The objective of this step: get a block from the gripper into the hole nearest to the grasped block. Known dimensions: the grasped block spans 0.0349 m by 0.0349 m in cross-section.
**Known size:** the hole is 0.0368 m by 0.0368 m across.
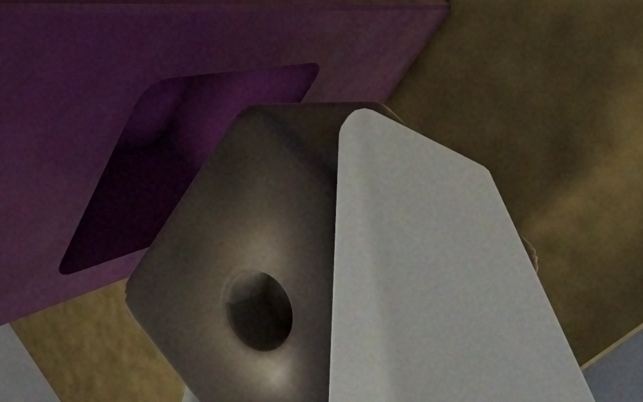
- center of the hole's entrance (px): (195, 166)
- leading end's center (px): (251, 187)
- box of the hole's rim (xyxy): [52, 61, 326, 280]
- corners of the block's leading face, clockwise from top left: (238, 95), (376, 94), (260, 248), (109, 294)
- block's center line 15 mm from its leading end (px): (322, 265)
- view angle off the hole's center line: 64.8°
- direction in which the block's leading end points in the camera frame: [-0.66, -0.69, 0.30]
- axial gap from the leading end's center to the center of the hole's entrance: 1.0 cm
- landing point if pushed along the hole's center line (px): (207, 139)
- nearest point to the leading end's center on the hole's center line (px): (237, 213)
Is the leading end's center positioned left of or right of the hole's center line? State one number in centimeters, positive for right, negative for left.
0.4
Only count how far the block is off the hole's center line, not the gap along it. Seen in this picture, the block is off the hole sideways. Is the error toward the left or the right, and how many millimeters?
Toward the right, 4 mm
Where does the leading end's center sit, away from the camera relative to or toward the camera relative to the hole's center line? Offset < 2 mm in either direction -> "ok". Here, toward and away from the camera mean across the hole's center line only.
toward
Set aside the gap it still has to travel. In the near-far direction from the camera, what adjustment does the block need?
Move it farther from the camera.
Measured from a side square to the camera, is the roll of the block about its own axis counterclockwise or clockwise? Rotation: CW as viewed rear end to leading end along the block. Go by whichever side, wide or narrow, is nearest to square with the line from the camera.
counterclockwise
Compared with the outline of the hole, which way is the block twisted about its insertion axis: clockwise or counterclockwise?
It's twisted clockwise.
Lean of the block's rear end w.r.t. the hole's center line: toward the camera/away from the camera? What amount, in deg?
toward, 0.7°
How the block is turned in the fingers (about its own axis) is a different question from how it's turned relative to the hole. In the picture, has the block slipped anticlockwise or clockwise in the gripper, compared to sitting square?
clockwise
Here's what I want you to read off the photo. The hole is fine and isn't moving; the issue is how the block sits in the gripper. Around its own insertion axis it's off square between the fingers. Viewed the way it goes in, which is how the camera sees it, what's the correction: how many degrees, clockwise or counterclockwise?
8.1 degrees counterclockwise
